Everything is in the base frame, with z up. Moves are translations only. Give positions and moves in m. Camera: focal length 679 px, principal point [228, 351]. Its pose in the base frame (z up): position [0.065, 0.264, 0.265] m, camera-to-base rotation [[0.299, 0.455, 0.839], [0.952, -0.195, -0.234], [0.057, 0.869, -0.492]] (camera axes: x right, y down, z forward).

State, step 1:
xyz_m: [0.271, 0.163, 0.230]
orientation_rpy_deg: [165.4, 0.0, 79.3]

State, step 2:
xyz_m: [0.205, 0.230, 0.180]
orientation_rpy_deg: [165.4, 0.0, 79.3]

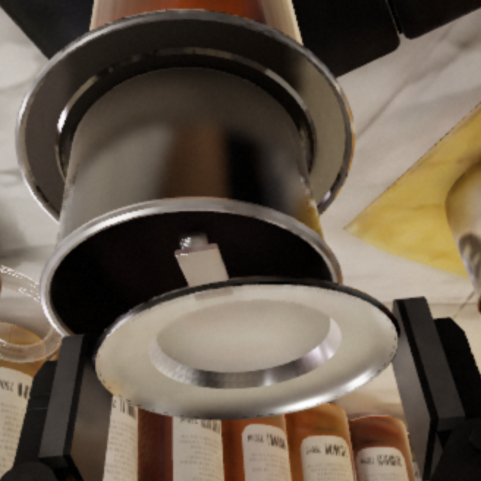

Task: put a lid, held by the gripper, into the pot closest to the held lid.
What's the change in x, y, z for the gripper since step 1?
[-0.066, 0.067, -0.050]
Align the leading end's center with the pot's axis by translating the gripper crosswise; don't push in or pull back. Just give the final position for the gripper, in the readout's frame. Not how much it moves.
[0.203, 0.218, 0.180]
